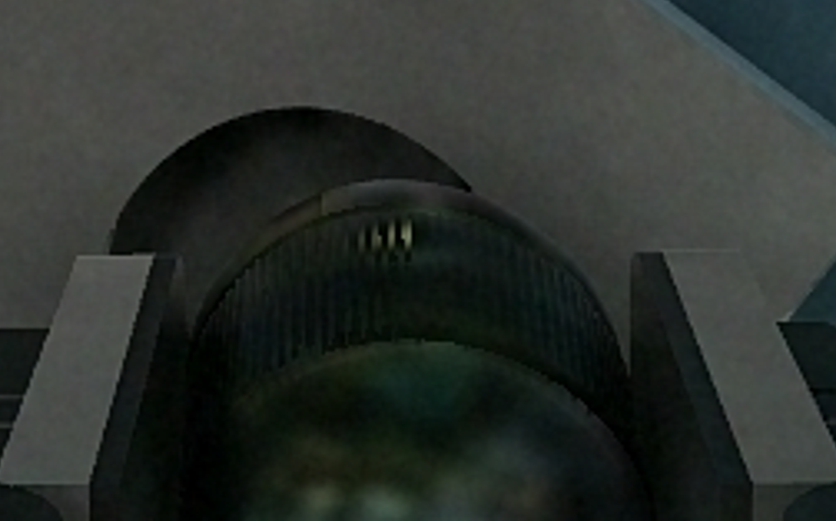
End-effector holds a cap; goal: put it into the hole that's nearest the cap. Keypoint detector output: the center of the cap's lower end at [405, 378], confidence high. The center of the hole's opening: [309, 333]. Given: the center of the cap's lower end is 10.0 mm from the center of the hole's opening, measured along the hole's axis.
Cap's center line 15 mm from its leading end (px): [409, 502]
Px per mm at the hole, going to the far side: 13.5
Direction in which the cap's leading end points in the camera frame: [0.05, -0.30, 0.95]
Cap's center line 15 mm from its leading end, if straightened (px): [407, 455]
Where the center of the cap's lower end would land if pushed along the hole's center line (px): [404, 335]
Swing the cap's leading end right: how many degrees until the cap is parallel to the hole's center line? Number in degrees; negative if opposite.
1.0
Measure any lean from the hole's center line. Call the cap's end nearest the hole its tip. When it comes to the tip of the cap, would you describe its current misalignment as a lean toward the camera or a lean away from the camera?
Toward
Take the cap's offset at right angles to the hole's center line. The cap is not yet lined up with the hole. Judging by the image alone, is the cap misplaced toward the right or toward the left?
Toward the right
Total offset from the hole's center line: 7 mm
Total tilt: 11.9°
